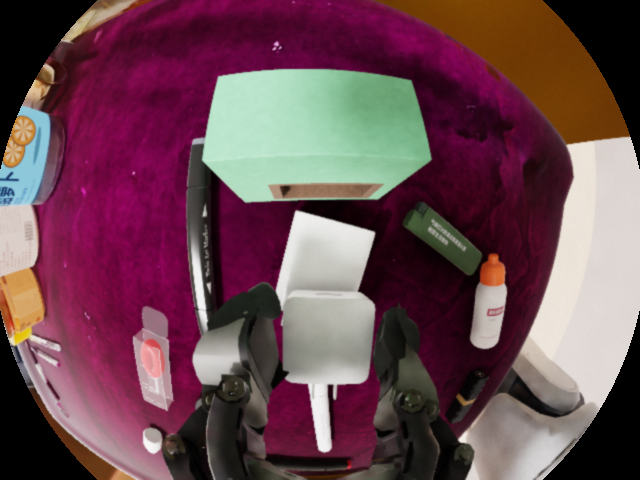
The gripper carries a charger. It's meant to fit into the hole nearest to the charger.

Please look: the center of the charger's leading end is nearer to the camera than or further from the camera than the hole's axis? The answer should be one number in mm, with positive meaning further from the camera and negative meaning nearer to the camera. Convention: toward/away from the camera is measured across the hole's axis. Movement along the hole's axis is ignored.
1.8

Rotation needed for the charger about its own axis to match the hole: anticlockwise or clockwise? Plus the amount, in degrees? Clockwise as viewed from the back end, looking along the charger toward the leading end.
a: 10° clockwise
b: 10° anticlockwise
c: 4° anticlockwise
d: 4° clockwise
d

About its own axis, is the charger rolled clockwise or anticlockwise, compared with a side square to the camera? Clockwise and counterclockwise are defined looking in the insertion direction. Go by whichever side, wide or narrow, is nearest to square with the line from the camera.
Clockwise

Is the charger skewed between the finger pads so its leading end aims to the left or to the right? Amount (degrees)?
Left, 1°

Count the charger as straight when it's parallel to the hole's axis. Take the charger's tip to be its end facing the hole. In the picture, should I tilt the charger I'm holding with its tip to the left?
Yes

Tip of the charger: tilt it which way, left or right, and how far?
5° to the left

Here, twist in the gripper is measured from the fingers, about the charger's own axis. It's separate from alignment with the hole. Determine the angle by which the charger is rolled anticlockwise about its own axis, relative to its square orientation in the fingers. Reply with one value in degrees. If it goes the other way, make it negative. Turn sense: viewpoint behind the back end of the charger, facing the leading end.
-2

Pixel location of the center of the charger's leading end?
(329, 294)

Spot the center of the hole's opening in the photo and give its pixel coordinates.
(324, 191)

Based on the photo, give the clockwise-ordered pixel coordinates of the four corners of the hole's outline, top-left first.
(279, 185), (373, 185), (361, 196), (283, 198)

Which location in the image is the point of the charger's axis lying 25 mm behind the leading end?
(326, 339)

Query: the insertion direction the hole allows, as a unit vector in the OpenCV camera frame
[-0.04, -1.00, 0.06]

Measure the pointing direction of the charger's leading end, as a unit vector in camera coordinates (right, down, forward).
[0.04, -1.00, 0.07]

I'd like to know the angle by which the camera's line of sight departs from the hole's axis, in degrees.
74°

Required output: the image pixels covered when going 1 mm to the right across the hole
1.9

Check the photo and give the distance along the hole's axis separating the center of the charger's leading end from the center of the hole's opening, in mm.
53.0 mm

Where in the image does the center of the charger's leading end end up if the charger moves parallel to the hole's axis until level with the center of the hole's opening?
(324, 192)

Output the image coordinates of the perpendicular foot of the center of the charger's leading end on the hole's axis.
(329, 294)

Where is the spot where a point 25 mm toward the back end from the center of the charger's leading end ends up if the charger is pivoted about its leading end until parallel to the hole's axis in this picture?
(330, 339)

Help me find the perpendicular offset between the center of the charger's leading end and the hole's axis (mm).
1.8 mm
